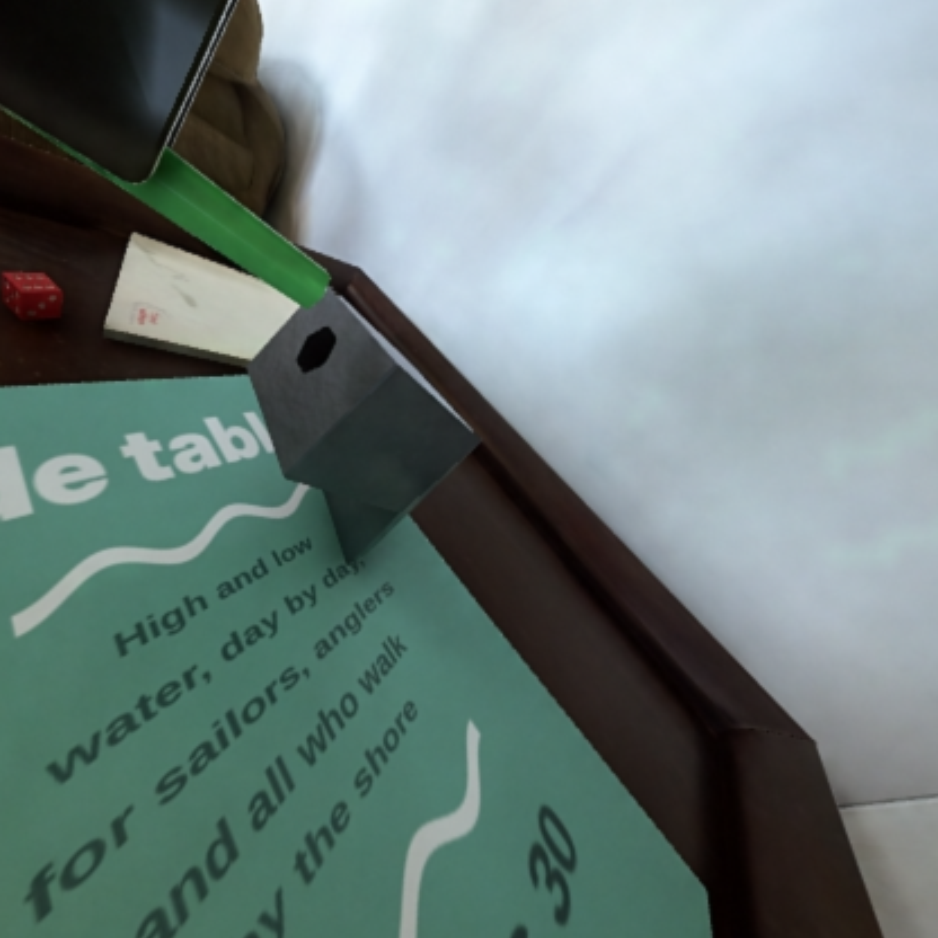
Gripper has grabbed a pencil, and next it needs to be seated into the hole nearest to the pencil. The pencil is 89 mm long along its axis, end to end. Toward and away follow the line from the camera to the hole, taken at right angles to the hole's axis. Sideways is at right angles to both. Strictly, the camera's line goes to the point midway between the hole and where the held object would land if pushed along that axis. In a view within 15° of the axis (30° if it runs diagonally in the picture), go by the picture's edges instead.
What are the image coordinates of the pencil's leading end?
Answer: (316, 290)

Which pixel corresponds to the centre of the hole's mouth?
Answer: (315, 349)

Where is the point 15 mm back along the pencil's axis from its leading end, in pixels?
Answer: (246, 240)

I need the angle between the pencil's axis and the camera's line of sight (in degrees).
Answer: 68

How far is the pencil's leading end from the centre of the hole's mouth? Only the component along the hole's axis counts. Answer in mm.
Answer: 11.4 mm

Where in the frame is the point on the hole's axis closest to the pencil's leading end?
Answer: (278, 322)

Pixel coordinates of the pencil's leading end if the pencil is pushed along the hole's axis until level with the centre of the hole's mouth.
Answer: (352, 322)

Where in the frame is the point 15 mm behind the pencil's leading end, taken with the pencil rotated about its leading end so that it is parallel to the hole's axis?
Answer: (254, 233)

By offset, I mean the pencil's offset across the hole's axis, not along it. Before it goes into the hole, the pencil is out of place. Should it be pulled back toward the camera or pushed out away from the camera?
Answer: Pushed out

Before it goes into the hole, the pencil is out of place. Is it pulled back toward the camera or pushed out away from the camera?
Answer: Pulled back

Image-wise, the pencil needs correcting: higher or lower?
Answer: Lower

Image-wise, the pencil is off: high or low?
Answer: High

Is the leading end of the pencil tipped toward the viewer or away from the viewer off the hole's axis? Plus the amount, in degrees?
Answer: 7° toward

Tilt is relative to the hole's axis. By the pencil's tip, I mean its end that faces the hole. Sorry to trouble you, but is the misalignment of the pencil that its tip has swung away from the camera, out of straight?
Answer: No
